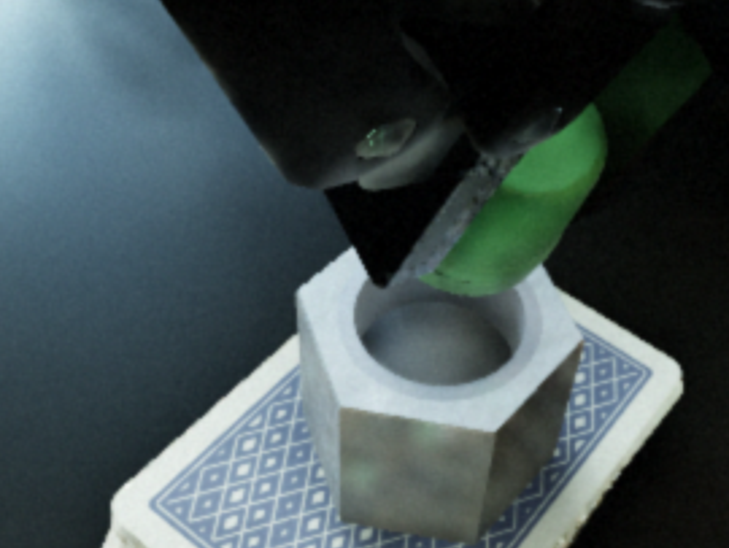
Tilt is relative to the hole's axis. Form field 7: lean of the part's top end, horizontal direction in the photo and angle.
Right, 14°
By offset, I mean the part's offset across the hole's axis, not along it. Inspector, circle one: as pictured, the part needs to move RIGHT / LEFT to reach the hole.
Left
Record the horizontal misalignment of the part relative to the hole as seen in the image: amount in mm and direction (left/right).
1.3 mm right
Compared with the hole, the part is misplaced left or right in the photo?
Right
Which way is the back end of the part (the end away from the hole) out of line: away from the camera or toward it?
Toward it
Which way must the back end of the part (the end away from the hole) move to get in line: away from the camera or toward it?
Away from the camera
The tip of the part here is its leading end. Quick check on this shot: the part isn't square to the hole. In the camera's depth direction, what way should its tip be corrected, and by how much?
Toward the camera, 8°
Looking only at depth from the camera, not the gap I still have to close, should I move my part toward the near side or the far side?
Toward the far side.
